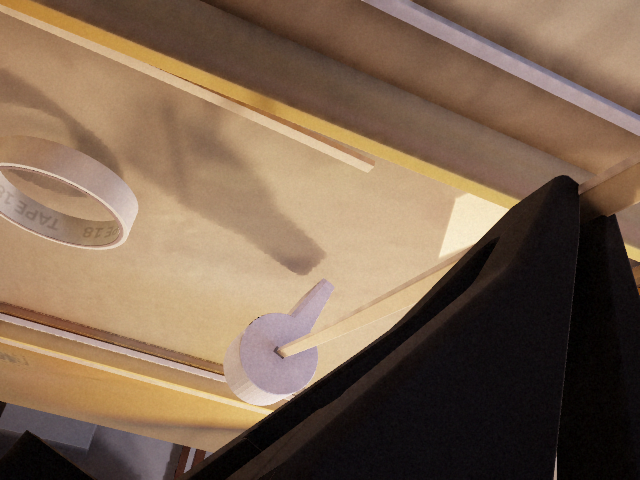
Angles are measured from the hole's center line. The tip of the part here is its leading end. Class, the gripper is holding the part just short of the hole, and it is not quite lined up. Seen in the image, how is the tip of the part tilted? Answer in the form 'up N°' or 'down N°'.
up 8°
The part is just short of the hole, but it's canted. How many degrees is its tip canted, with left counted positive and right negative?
-7°
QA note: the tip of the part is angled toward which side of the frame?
Right
